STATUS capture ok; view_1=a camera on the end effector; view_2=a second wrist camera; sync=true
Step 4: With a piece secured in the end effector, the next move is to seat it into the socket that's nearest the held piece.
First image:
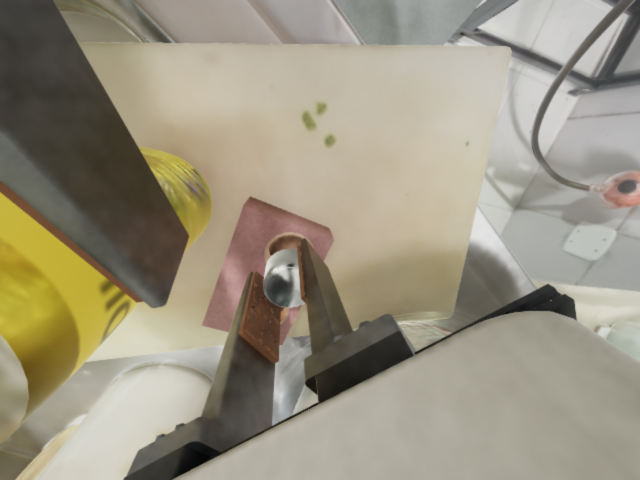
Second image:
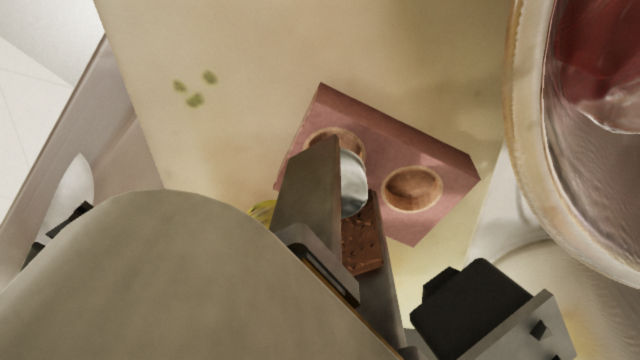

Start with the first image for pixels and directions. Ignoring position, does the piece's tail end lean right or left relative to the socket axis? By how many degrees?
right, 1 degree

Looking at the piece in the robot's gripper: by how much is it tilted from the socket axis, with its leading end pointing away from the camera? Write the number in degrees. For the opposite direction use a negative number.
-4

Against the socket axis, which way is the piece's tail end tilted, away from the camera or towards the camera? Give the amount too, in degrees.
away, 4 degrees

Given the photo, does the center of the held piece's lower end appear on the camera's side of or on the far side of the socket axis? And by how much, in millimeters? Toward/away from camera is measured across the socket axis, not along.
far side, 2 mm

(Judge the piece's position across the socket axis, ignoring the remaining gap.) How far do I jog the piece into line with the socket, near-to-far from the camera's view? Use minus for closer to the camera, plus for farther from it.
-2 mm

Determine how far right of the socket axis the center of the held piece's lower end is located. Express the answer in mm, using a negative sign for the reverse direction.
0

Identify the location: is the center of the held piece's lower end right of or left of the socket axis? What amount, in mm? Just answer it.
0 mm
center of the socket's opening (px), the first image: [290, 255]
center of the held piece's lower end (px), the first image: [289, 269]
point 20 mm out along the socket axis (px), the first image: [289, 269]
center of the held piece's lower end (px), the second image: [335, 172]
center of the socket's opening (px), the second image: [333, 155]
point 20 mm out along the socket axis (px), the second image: [330, 177]
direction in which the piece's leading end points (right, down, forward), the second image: [0.04, -0.59, 0.81]
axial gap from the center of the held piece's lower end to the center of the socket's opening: 16 mm
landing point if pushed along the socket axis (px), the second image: [337, 156]
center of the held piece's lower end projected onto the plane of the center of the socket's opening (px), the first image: [289, 258]
